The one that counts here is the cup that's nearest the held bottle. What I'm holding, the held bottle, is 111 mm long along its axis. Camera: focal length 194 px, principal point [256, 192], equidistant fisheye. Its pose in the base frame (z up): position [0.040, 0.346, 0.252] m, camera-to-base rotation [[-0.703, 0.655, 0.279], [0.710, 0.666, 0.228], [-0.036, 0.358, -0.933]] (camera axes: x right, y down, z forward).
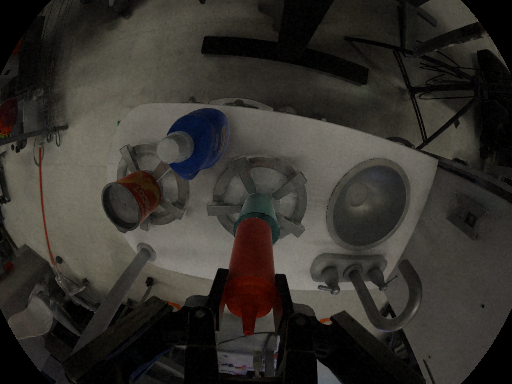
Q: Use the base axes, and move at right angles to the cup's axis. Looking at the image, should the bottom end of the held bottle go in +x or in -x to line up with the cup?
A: +x
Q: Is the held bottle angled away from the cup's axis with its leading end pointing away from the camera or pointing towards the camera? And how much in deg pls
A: 3 degrees away
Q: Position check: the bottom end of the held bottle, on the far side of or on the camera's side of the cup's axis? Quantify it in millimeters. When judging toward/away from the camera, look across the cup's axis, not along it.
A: 5.4 mm to the camera's side
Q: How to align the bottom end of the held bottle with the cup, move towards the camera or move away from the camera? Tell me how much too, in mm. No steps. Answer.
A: 5.4 mm away
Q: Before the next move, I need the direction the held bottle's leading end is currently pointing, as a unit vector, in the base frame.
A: [0.05, 0.02, -1.00]
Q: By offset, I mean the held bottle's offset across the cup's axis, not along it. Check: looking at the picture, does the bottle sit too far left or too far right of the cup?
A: Too far left
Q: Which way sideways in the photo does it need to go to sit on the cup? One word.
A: right
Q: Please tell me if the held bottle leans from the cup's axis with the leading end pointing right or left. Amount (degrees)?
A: 1 degree left
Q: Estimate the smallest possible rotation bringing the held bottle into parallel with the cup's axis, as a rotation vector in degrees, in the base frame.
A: [-1, 3, 0]
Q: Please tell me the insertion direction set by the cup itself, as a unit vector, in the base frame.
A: [0.00, 0.00, -1.00]
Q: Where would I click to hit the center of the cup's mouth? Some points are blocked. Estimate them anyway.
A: [256, 232]
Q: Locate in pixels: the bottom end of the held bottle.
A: [253, 232]
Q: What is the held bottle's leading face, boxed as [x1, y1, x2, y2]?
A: [236, 216, 271, 247]
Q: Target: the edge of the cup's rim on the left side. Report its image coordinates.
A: [233, 230]
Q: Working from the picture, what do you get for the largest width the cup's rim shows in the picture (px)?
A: 45
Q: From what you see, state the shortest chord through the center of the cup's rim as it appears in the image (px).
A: 37
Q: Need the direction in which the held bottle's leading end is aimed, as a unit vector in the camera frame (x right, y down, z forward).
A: [0.02, -0.31, 0.95]
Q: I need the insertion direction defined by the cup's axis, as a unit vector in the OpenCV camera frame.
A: [0.04, -0.36, 0.93]
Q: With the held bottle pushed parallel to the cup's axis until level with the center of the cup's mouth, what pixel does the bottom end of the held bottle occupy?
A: [254, 228]
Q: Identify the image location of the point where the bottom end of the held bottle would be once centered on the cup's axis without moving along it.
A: [256, 237]
